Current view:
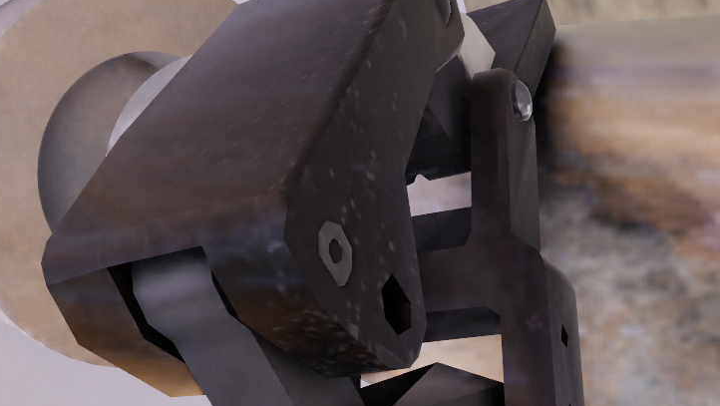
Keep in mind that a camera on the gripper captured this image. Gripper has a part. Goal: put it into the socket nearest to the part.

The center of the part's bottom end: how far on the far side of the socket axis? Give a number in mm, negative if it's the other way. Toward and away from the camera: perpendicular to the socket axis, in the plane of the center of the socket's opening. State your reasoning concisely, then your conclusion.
Leading end at (215, 175), socket at (149, 169)
Gap along the axis ≈ 34.5 mm
Pushed straight in, it lands at (160, 167)
Its miss has a component of 10.9 px away from the camera
Scale that way ≈ 2.85 px/mm
Offset = 10.9 / 2.85 = 3.8 mm
Final answer: +3.8
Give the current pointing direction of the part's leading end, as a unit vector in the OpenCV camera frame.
[-0.48, -0.06, 0.87]
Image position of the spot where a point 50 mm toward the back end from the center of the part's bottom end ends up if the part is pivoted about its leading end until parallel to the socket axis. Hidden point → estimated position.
(317, 189)
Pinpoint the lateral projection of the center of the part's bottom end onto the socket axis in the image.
(203, 177)
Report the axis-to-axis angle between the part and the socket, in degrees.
1°
